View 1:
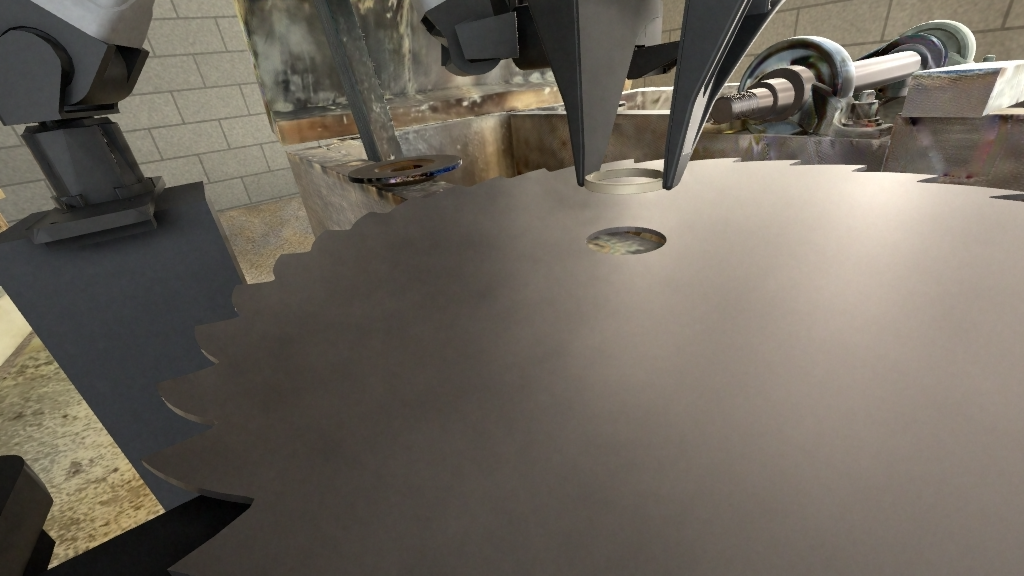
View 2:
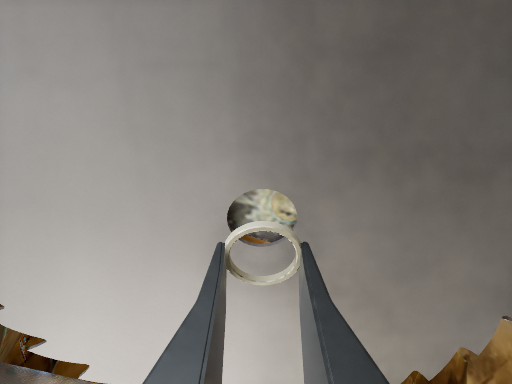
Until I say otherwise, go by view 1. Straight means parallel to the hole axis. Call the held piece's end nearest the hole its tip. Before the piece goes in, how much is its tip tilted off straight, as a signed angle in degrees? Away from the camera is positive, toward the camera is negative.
-2°
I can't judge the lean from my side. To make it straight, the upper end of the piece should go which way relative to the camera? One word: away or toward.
toward
